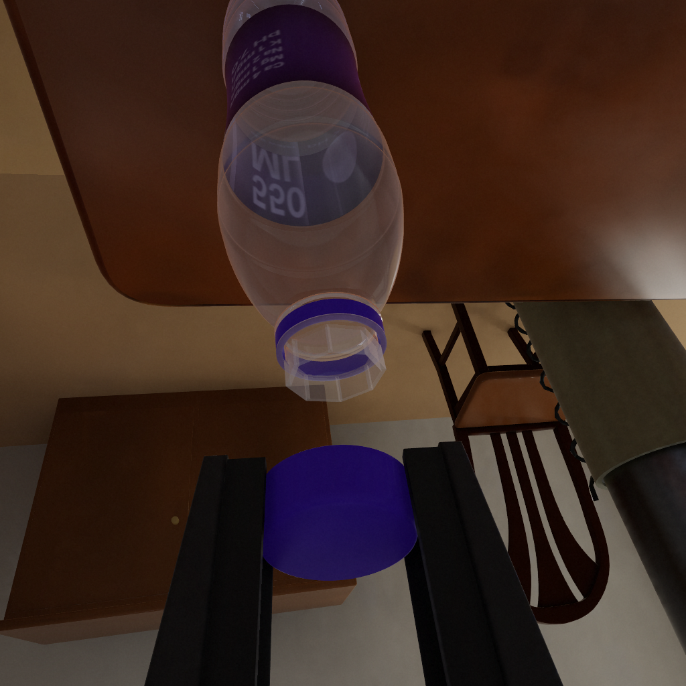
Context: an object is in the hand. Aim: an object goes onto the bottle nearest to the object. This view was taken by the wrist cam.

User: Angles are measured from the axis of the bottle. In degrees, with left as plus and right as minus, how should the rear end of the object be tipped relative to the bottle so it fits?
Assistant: -2°

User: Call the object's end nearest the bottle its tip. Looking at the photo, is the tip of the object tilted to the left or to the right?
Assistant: To the right.

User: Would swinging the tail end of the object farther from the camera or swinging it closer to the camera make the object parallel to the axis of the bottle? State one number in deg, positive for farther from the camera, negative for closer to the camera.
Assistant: 15

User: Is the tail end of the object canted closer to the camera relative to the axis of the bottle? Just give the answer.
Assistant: Yes

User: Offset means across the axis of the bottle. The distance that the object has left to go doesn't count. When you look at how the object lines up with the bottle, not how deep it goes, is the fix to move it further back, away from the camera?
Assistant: Yes

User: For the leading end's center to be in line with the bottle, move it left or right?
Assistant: Right

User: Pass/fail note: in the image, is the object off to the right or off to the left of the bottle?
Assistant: Off to the left
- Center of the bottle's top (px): (336,377)
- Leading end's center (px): (335,492)
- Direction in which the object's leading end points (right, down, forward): [-0.08, -0.63, 0.77]
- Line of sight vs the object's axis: 57 deg
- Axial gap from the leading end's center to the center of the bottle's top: 33.6 mm
